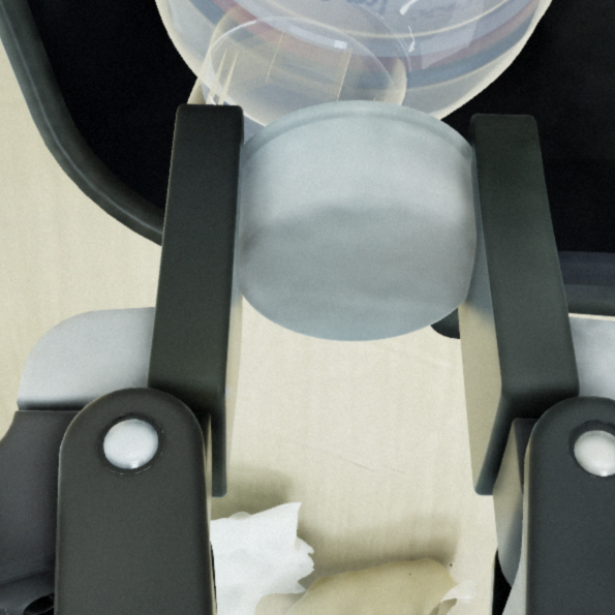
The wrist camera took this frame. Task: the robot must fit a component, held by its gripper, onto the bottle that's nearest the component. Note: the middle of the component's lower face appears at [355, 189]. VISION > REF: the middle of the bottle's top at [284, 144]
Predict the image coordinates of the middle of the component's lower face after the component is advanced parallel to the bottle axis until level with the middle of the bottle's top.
[368, 139]

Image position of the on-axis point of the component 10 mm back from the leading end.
[357, 259]

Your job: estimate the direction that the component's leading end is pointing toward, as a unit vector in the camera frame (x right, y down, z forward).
[-0.04, -0.73, 0.68]

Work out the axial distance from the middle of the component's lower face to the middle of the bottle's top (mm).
8.3 mm

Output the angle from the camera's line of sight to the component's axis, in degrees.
49.3°

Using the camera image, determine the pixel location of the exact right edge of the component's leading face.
[478, 203]

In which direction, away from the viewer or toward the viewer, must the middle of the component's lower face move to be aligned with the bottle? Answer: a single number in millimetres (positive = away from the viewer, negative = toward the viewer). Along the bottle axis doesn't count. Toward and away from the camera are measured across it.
4.7

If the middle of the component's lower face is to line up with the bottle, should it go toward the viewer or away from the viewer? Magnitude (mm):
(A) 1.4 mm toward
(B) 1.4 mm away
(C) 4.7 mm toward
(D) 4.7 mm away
D
